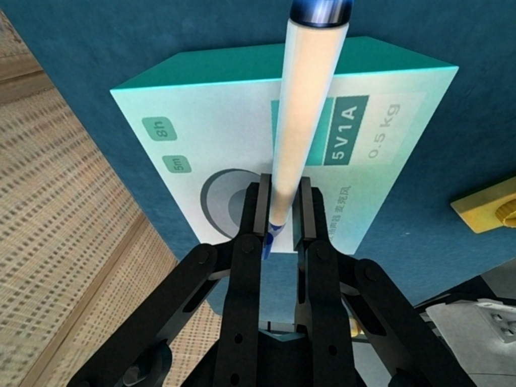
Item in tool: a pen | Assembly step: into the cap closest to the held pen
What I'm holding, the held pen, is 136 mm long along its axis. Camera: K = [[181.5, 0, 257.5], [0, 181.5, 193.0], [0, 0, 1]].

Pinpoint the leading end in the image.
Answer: [275, 228]
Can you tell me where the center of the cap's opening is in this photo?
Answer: [265, 238]
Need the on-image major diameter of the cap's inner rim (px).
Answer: 15 px
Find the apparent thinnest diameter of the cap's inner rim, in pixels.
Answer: 13 px
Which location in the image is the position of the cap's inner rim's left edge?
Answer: [258, 236]
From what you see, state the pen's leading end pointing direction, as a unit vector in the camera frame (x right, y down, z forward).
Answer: [0.00, 0.55, 0.83]
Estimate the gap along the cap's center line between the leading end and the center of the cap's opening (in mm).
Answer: 13.0 mm
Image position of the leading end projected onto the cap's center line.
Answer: [267, 229]
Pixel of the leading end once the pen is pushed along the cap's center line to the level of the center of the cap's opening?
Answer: [273, 236]
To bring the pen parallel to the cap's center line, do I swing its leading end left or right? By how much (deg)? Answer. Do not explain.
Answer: Left, 0.7°
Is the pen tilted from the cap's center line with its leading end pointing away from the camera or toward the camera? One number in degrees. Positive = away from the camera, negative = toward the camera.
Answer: 12.2
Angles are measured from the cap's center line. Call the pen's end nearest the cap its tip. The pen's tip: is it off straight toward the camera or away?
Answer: Away, by 12.2°.
